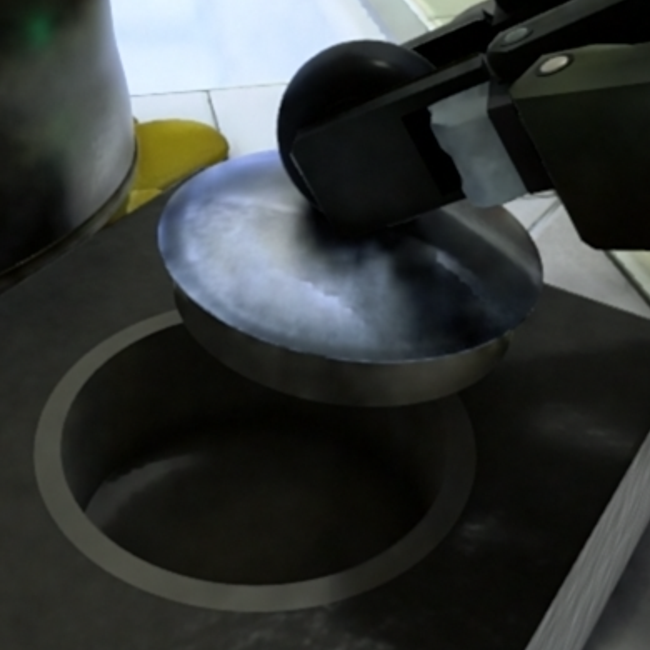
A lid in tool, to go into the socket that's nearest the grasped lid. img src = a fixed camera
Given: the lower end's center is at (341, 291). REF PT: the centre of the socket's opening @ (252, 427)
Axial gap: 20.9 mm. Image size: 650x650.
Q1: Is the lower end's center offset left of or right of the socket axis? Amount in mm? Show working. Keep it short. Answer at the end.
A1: Lower end at (341, 291), socket at (252, 427)
Gap along the axis ≈ 20.9 mm
Pushed straight in, it lands at (338, 373)
Its miss has a component of 85.4 px right
Scale that way ≈ 4.91 px/mm
Offset = 85.4 / 4.91 = 17.4 mm
=> 17.4 mm right

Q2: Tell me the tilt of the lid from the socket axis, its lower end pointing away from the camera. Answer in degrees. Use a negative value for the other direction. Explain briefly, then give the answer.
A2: If it were straight, the lid would be seen about 55° from end-on
It's seen about 55° from end-on
Its upper end leans 55 - 55 = 0°
=> 0

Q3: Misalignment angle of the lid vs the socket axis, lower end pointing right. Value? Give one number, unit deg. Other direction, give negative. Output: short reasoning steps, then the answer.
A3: Lower end at (341, 291)
50 mm back along its center line: (370, 64)
If it were straight, that would be at (348, 62)
The difference has a component of 22.3 px right
At about 5.58 px/mm, that's 22.3 / 5.58 = 4.0 mm
Its upper end leans asin(4.0 / 50) = 5° that way, so its lower end points left
=> -5

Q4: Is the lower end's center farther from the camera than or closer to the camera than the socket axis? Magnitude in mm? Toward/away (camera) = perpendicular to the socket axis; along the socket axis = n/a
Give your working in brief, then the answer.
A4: Lower end at (341, 291), socket at (252, 427)
Gap along the axis ≈ 20.9 mm
Pushed straight in, it lands at (338, 373)
Its miss has a component of 56.8 px farther from the camera
Scale that way ≈ 3.28 px/mm
Offset = 56.8 / 3.28 = 17.3 mm
=> 17.3 mm farther
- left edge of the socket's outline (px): (63, 421)
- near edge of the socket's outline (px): (243, 585)
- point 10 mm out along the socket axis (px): (252, 387)
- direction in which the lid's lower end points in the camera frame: [-0.05, 0.89, 0.46]
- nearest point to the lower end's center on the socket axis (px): (251, 342)
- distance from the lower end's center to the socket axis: 24.5 mm
